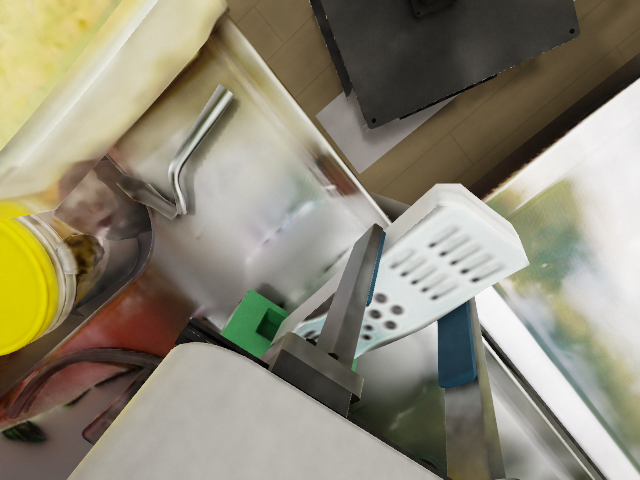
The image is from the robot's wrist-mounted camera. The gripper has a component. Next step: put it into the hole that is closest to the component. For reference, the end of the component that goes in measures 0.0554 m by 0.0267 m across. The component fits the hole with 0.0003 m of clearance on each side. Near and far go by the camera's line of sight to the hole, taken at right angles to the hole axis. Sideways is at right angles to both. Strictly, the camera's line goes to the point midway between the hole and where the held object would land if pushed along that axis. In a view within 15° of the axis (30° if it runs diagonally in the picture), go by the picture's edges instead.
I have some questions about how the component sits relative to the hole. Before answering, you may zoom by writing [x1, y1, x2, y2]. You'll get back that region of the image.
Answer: [210, 120, 560, 470]
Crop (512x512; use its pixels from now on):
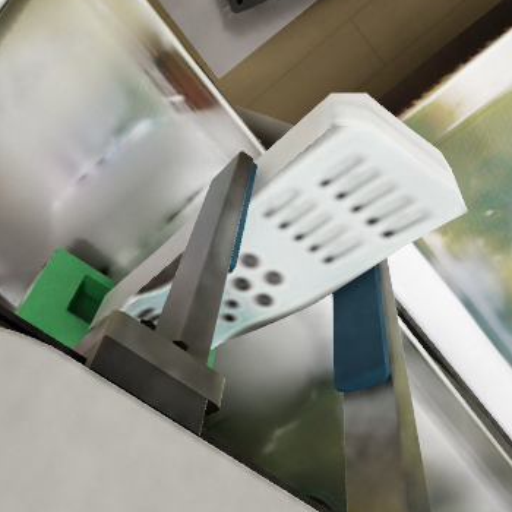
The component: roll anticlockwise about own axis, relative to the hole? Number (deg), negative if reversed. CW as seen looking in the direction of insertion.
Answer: 0
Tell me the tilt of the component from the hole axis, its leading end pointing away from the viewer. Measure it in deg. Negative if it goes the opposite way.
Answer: -2
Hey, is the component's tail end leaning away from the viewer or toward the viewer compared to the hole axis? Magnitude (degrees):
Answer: Away, 2°
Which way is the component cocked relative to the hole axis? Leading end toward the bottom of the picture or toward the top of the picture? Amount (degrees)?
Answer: Up, 1°
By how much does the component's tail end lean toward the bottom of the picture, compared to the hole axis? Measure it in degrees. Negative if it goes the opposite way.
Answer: 1
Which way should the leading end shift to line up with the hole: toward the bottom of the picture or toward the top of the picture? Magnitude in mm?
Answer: Up, 17.0 mm
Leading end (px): (136, 338)
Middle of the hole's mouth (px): (116, 315)
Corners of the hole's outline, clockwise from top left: (85, 273), (161, 321), (148, 360), (65, 309)
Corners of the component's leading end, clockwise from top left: (104, 294), (179, 343), (169, 383), (87, 331)
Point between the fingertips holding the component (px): (298, 219)
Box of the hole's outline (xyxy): [65, 273, 161, 360]
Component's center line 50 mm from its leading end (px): (187, 302)
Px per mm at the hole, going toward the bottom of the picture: 1.7
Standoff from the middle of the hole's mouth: 6.1 mm
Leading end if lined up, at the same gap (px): (120, 311)
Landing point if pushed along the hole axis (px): (131, 342)
